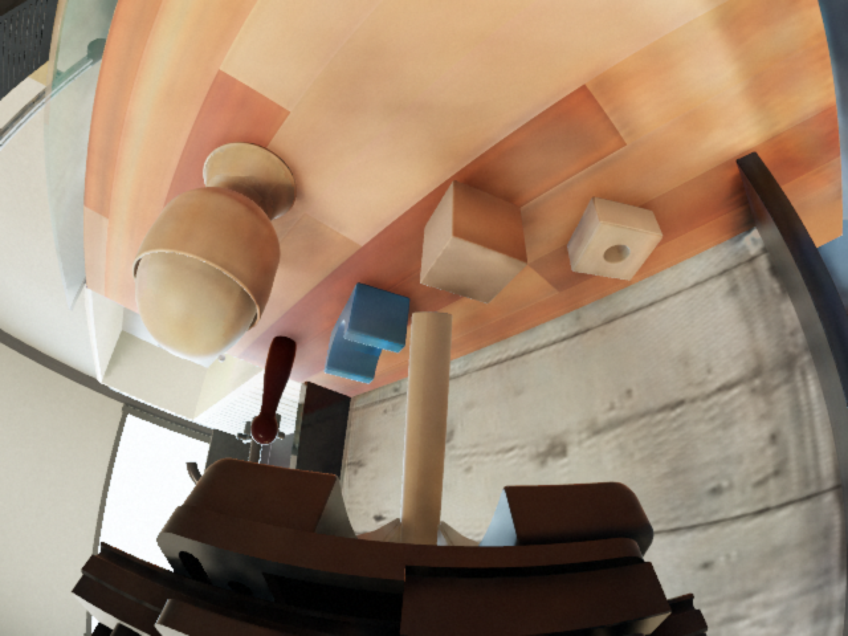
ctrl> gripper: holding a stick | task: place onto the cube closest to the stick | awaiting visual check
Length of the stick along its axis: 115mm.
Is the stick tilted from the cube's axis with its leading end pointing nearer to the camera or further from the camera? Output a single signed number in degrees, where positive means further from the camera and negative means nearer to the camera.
-24

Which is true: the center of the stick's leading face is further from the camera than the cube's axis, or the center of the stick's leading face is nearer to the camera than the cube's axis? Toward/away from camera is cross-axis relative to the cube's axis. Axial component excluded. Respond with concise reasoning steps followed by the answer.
Leading end at (432, 314), cube at (472, 274)
Gap along the axis ≈ 6.7 mm
Pushed straight on, it lands at (433, 299)
Its miss has a component of 26.8 px further from the camera
Scale that way ≈ 1.6 px/mm
Offset = 26.8 / 1.6 = 16.8 mm
So: Further

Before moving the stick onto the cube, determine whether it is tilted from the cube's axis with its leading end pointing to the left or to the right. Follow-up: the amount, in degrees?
0°
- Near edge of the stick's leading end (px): (431, 311)
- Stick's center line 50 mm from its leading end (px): (426, 445)
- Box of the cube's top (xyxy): [418, 235, 529, 304]
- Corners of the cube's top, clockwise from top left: (452, 235), (529, 264), (487, 304), (418, 283)
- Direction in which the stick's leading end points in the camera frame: [0.05, -0.99, 0.13]
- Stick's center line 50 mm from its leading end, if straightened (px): (423, 444)
